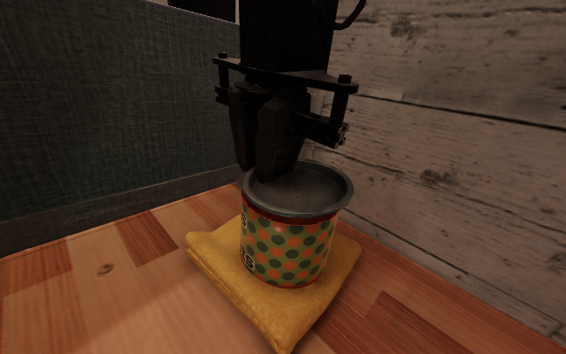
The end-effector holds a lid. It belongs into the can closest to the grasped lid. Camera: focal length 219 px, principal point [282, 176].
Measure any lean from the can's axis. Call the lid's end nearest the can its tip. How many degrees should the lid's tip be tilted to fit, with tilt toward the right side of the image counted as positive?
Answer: -4°
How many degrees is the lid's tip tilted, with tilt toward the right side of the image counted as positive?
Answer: 4°
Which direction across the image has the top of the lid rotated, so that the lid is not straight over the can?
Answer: Left
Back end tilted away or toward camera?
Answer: toward
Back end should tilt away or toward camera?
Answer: away
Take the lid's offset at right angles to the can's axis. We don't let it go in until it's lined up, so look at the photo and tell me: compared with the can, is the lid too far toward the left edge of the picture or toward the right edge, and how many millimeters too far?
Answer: Toward the right edge, 3.2 mm
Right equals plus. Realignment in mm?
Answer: -3.2 mm
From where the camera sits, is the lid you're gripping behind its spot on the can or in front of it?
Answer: In front
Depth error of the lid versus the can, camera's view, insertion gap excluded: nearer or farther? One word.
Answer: nearer
